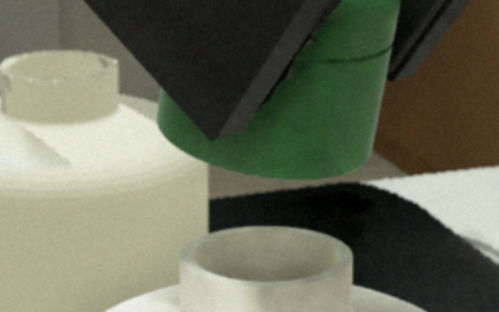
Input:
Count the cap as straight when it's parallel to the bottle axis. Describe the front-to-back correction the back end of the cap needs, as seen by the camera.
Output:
Leaning away from the camera
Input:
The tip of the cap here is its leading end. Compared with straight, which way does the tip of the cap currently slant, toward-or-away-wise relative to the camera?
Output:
Away from the camera
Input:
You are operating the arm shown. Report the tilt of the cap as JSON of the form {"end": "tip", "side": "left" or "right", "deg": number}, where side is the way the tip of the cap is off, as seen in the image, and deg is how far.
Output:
{"end": "tip", "side": "left", "deg": 8}
